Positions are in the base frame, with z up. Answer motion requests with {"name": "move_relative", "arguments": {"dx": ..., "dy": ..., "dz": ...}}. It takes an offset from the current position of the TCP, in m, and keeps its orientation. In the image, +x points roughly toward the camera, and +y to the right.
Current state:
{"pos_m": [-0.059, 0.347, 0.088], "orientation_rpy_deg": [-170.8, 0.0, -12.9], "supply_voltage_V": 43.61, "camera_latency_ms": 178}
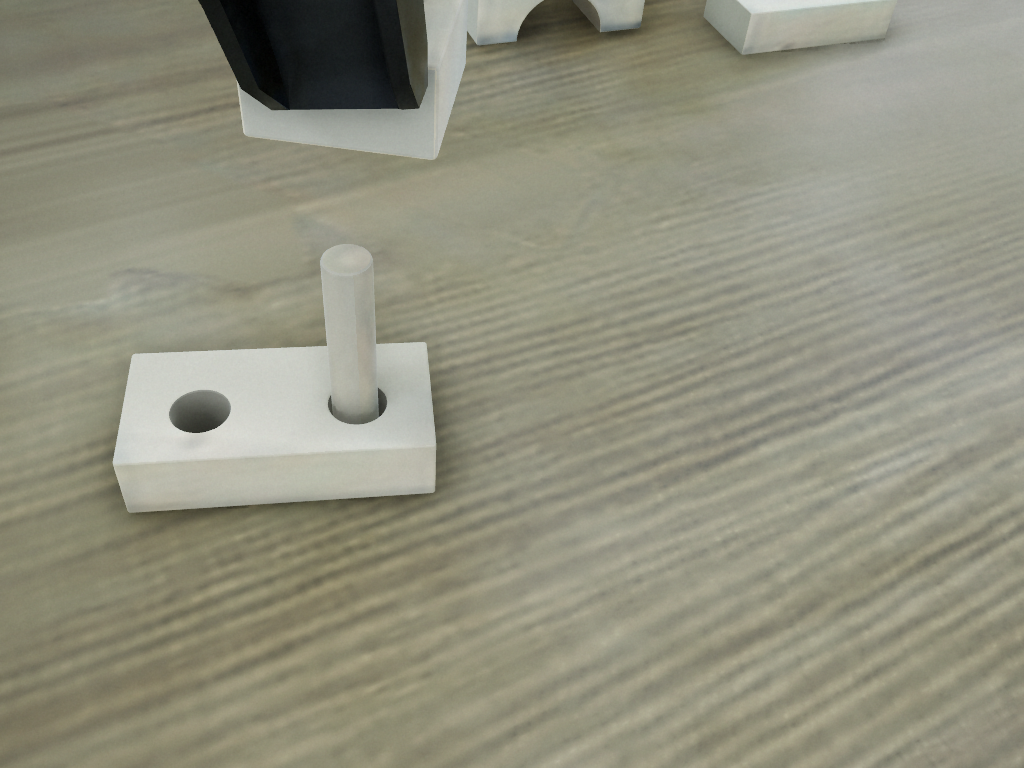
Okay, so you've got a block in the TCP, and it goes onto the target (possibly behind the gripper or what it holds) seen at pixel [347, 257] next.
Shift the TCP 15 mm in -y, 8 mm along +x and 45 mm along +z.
{"name": "move_relative", "arguments": {"dx": 0.008, "dy": -0.015, "dz": 0.045}}
